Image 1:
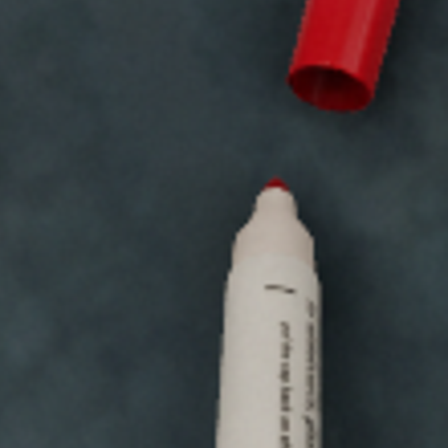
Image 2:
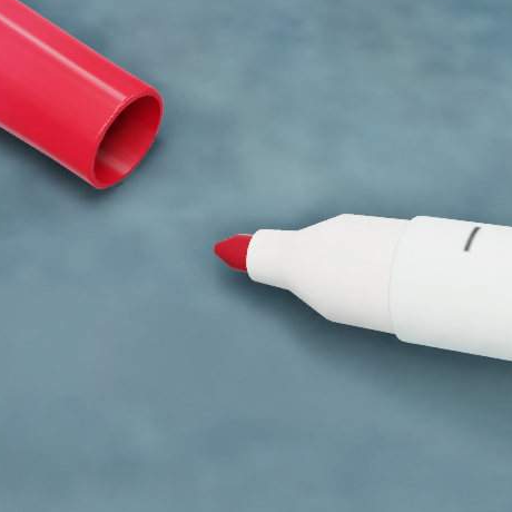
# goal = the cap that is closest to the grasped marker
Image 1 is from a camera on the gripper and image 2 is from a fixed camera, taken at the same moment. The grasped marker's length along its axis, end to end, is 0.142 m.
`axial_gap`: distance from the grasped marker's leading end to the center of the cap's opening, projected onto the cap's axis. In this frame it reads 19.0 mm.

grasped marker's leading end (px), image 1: (276, 180)
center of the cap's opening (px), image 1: (329, 89)
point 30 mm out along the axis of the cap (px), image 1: (290, 236)
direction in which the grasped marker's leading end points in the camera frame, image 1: [0.01, -0.82, 0.58]
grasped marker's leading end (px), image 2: (217, 248)
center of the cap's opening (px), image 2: (127, 139)
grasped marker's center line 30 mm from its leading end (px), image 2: (444, 283)
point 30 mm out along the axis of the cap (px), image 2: (314, 258)
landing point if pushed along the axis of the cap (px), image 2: (102, 173)
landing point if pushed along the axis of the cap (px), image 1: (300, 90)

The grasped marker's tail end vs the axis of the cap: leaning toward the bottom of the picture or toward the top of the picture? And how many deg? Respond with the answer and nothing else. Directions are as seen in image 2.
up, 21 degrees

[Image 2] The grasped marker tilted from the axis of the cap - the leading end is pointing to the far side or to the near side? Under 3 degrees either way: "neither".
far side

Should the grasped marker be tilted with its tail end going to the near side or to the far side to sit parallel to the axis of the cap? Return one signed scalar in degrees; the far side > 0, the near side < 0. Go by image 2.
13

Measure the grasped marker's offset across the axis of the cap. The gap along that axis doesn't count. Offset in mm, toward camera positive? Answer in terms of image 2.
0.7 mm
